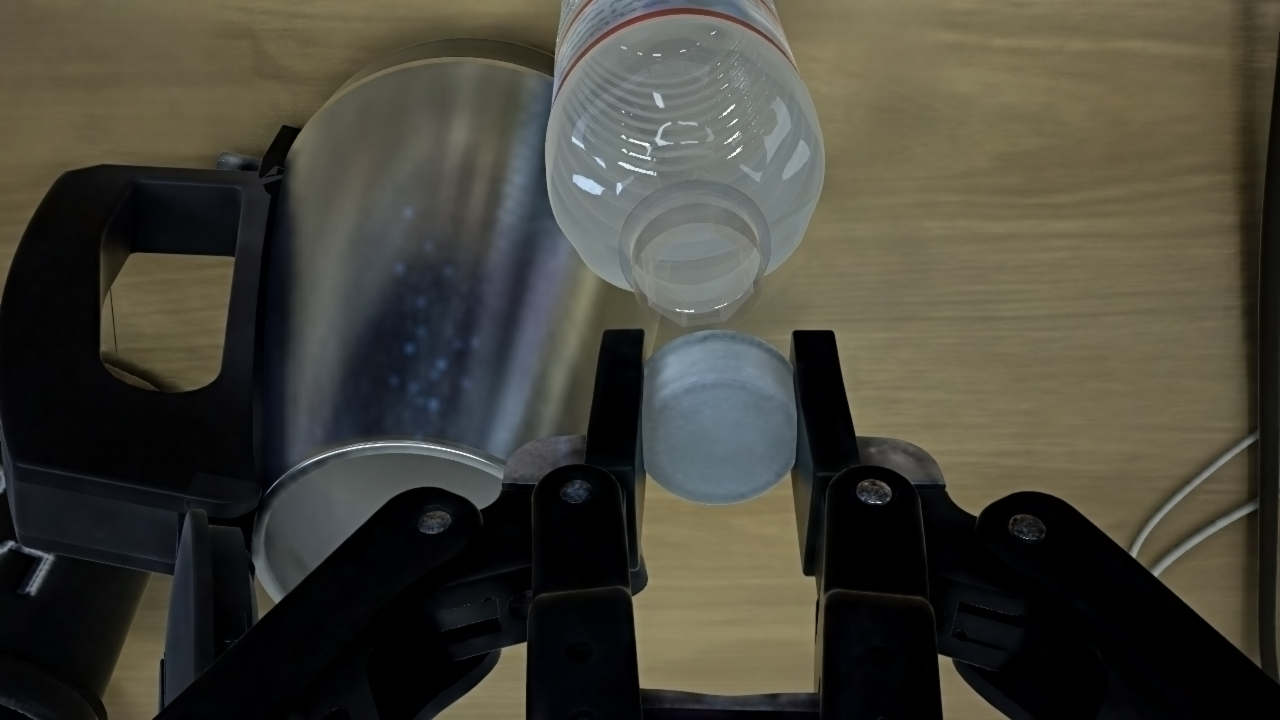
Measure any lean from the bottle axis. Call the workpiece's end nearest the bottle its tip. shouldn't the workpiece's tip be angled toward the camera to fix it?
yes
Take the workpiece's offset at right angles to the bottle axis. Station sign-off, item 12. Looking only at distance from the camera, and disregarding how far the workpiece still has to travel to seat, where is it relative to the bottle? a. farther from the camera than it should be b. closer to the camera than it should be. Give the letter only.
a
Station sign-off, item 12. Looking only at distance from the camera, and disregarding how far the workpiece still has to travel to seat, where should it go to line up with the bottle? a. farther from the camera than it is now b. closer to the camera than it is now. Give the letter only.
b
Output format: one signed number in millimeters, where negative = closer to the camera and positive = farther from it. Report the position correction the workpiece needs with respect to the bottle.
-4
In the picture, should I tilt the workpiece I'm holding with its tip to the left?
Yes
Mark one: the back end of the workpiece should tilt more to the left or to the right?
right
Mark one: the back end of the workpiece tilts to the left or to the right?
left
